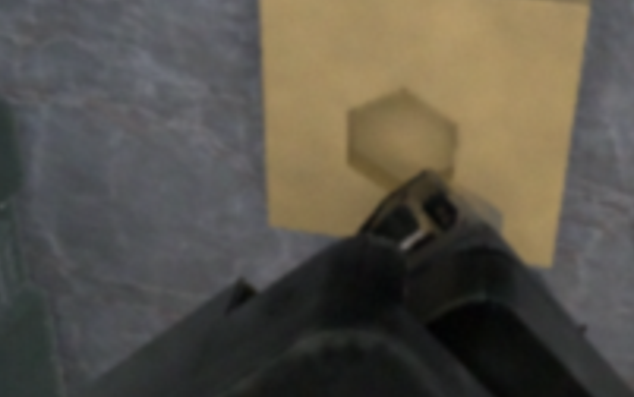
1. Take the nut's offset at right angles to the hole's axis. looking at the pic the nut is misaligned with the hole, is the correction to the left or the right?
to the left
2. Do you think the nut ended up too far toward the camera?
No
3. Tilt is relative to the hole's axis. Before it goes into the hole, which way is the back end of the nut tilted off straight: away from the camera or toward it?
The back end is tilted 8° away from the camera.
